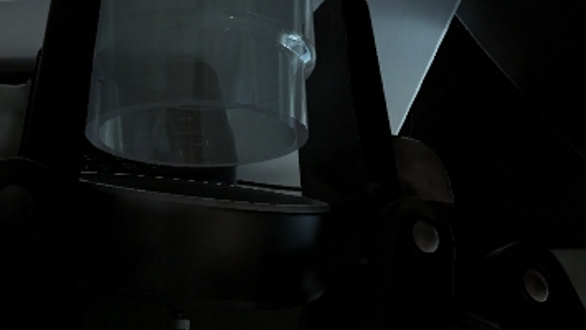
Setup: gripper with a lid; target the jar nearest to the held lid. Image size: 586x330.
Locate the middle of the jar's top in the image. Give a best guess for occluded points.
x=197, y=139

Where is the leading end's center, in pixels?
x=195, y=187

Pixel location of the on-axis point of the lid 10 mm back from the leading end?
x=188, y=250

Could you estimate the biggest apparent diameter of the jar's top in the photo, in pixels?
223 px

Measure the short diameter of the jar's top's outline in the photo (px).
68 px

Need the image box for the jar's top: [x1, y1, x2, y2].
[86, 100, 309, 168]

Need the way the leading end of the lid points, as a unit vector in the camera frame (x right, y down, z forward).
[0.11, -0.97, 0.21]

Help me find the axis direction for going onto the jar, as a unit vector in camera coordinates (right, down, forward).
[0.00, -0.88, 0.47]

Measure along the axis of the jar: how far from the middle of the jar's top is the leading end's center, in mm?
8.4 mm

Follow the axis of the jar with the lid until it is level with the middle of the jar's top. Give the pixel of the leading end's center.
x=197, y=138

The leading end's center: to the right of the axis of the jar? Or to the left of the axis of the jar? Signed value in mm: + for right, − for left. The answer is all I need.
-0.1

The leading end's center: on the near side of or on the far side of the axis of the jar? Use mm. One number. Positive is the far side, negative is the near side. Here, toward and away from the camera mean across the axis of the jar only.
-0.7

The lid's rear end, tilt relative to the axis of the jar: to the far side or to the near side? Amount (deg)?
far side, 16°

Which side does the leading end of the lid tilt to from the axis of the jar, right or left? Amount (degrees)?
right, 6°

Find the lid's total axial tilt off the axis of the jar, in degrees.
17°
